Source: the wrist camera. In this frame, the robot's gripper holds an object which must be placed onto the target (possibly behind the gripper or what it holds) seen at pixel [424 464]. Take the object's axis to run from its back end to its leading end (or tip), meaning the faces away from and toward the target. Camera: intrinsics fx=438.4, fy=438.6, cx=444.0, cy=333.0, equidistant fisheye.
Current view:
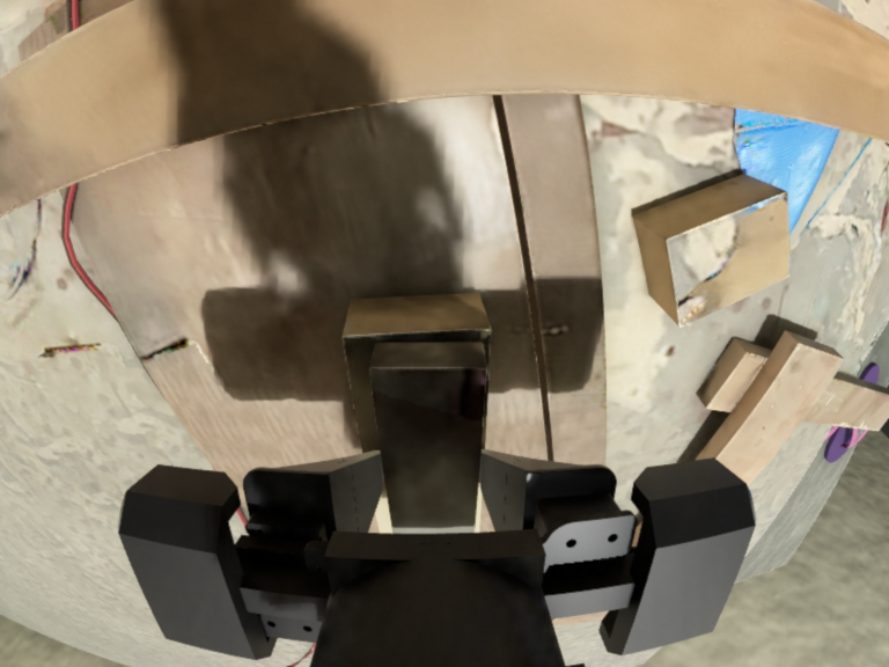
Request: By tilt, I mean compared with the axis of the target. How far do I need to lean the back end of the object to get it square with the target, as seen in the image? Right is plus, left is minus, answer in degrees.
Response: 4°

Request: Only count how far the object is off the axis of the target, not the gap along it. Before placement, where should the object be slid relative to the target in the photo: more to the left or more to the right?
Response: It should be slid more to the left.

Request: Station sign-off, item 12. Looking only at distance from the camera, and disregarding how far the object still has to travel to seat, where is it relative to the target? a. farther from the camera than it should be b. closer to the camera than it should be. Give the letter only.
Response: b

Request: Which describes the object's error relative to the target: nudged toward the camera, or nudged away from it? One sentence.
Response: It's nudged toward the camera.
